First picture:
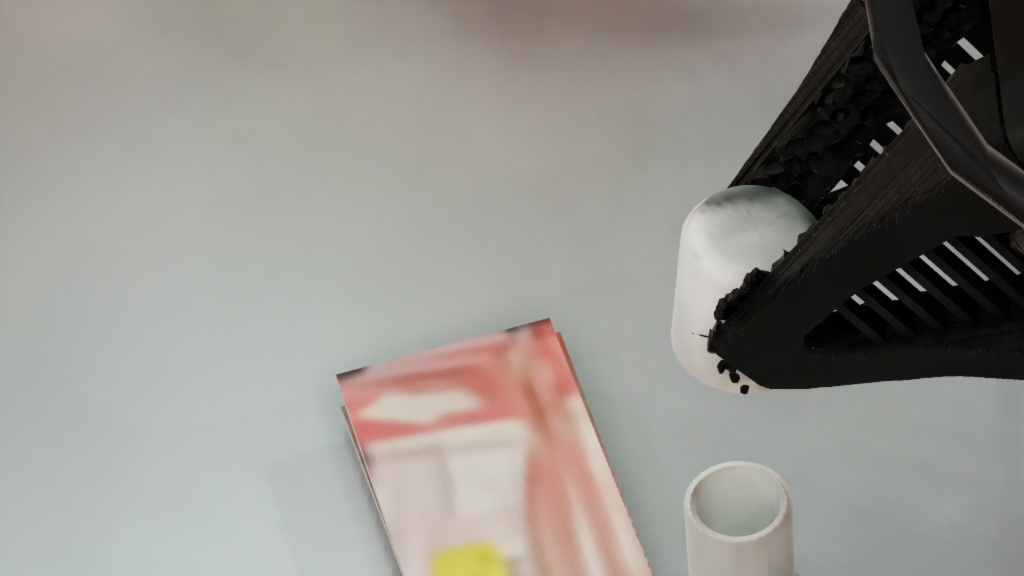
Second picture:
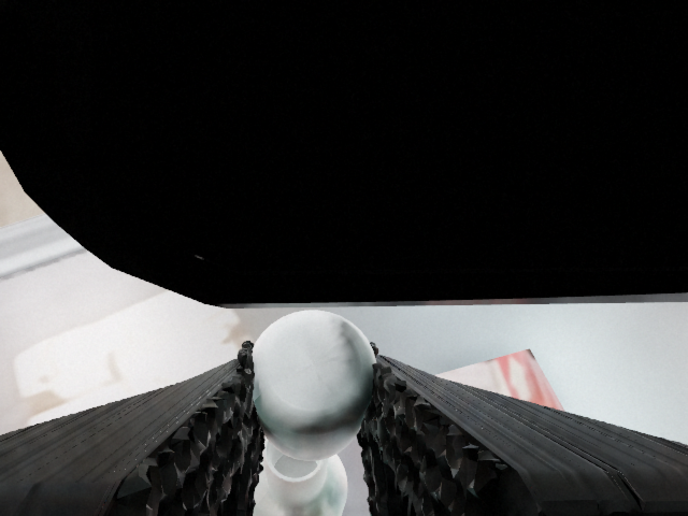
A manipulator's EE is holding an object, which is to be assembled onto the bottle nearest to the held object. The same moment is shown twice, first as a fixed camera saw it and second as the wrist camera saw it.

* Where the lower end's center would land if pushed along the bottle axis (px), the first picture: [748, 487]
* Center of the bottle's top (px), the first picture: [738, 503]
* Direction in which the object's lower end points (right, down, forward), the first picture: [-0.03, 0.66, 0.75]
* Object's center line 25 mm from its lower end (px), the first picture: [753, 238]
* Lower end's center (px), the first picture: [741, 339]
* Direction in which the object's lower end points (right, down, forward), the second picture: [-0.07, 0.50, 0.86]
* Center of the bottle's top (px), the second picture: [295, 450]
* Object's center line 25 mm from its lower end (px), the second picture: [312, 368]
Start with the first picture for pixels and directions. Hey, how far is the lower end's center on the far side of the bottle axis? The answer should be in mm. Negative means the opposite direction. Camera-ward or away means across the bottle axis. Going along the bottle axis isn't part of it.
3.4
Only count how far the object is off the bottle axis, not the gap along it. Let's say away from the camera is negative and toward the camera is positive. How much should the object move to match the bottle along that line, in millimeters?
+3.4 mm
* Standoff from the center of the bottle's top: 39.1 mm
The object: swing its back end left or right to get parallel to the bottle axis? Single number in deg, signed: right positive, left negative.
-6
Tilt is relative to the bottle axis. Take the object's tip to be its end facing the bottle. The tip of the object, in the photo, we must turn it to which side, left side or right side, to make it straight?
right
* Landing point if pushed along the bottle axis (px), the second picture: [307, 457]
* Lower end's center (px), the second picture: [311, 404]
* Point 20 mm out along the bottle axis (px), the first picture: [734, 429]
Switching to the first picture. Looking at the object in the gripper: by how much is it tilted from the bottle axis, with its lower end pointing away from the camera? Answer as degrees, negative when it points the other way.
1
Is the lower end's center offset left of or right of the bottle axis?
Right
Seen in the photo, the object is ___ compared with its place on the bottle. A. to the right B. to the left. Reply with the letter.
A
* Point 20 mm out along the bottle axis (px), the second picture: [295, 425]
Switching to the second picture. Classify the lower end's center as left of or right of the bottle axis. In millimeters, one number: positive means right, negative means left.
3.4
